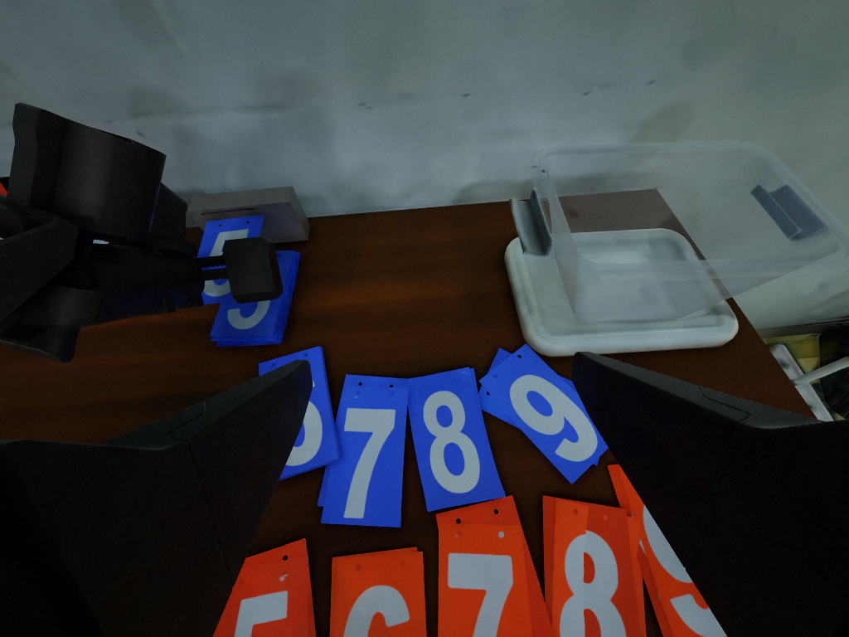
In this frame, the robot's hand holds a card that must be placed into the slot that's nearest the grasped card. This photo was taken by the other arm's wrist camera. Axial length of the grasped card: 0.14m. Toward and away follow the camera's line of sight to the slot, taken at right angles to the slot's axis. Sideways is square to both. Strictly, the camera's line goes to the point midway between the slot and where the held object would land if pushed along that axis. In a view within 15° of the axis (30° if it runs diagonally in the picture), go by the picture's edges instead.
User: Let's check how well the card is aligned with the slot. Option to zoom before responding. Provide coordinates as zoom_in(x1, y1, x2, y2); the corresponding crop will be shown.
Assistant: zoom_in(160, 190, 320, 350)
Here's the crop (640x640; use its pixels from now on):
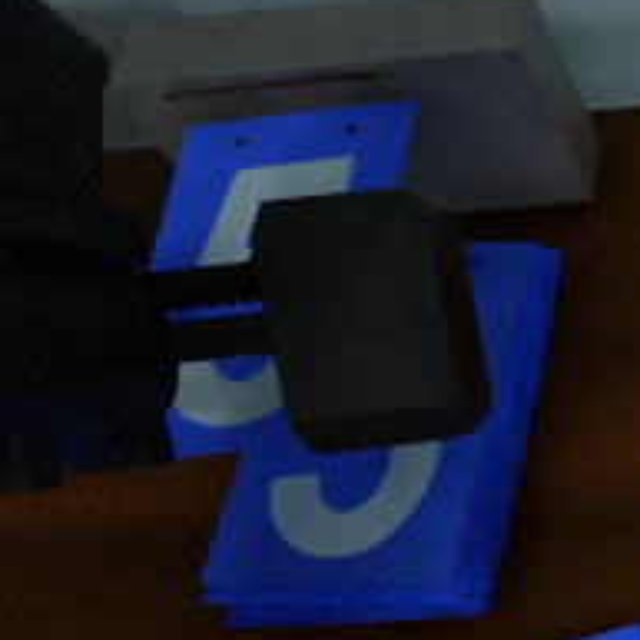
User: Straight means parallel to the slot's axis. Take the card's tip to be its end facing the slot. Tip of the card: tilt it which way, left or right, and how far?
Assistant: 3° to the right
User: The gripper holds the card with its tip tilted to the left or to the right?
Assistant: The tip is tilted to the left.
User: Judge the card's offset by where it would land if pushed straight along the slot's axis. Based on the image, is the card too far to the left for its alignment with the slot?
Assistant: No
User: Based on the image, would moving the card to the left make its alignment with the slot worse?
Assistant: No
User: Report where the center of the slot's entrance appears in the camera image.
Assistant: (278, 83)
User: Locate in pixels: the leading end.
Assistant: (301, 111)
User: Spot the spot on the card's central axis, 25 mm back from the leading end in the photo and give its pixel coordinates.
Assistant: (290, 164)
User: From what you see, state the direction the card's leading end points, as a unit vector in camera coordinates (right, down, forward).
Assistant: [-0.14, -0.86, 0.50]
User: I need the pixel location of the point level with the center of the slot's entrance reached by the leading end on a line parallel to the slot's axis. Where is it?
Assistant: (308, 88)
